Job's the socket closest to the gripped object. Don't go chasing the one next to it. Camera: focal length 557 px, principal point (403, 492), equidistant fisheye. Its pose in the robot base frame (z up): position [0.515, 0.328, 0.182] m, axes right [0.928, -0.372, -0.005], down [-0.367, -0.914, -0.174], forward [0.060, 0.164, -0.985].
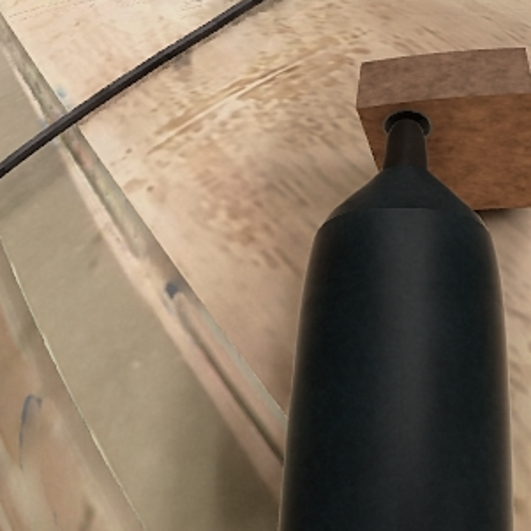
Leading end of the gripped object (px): (406, 130)
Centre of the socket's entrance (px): (407, 127)
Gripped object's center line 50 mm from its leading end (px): (403, 242)
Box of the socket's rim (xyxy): [385, 111, 430, 142]
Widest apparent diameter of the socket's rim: 45 px
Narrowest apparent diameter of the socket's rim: 31 px
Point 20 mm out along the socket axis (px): (406, 168)
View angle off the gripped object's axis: 39°
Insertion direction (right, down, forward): [0.03, -0.98, 0.17]
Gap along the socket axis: 3.4 mm
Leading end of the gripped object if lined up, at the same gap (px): (407, 133)
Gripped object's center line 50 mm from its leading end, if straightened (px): (402, 249)
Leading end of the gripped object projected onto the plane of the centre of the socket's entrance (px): (406, 123)

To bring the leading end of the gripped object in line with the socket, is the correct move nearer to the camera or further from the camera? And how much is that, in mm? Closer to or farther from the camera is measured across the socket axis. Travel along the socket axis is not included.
Further, 1.7 mm

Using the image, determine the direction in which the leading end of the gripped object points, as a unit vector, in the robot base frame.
[0.39, 0.92, -0.07]

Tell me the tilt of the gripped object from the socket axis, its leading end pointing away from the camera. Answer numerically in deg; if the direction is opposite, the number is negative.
4

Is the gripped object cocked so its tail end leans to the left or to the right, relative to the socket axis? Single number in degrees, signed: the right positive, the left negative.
0

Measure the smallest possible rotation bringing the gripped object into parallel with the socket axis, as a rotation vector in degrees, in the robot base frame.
[4, -2, 0]

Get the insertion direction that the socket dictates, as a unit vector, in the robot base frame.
[0.39, 0.92, 0.00]
